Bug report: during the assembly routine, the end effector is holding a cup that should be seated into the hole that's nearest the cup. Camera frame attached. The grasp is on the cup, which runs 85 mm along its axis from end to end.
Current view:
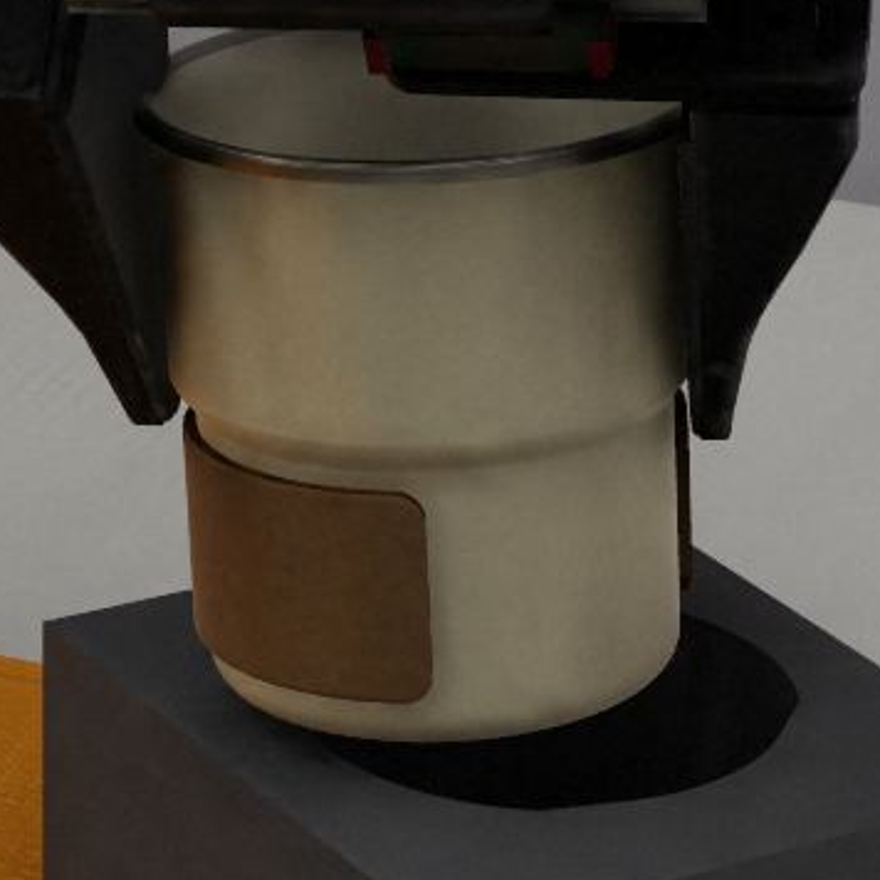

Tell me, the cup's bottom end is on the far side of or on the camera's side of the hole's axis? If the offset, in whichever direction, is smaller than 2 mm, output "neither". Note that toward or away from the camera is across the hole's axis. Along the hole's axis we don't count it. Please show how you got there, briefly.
Bottom at [446, 663], hole at [547, 696]
Gap along the axis ≈ 4.7 mm
Pushed straight in, it lands at [445, 693]
Its miss has a component of 1.9 px towards the camera
Scale that way ≈ 3.06 px/mm
Offset = 1.9 / 3.06 = 0.6 mm
Final answer: neither
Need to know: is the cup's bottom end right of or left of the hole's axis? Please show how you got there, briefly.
Bottom at [446, 663], hole at [547, 696]
Gap along the axis ≈ 4.7 mm
Pushed straight in, it lands at [445, 693]
Its miss has a component of 101.6 px left
Scale that way ≈ 7.11 px/mm
Offset = 101.6 / 7.11 = 14.3 mm
Final answer: Left
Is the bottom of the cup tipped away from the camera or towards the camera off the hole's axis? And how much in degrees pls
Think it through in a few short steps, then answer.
If it were straight, the cup would be seen about 65° from end-on
It's seen about 68° from end-on
Its top leans 68 - 65 = 3° away from the camera, so its bottom points towards the camera
Final answer: 3 degrees towards
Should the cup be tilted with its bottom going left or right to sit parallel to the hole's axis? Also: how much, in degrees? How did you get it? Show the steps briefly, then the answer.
Bottom at [446, 663]
50 mm back along its center line: [432, 324]
If it were straight, that would be at [458, 331]
The difference has a component of 27.0 px left
At about 7.34 px/mm, that's 27.0 / 7.34 = 3.7 mm
Its top leans asin(3.7 / 50) = 4° that way, so its bottom points right
Final answer: 4 degrees left
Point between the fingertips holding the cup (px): [439, 350]
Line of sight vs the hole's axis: 64 degrees
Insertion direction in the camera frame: [-0.06, 0.89, 0.45]
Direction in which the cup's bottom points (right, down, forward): [0.01, 0.91, 0.41]
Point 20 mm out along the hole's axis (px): [553, 566]
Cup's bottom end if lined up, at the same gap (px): [548, 666]
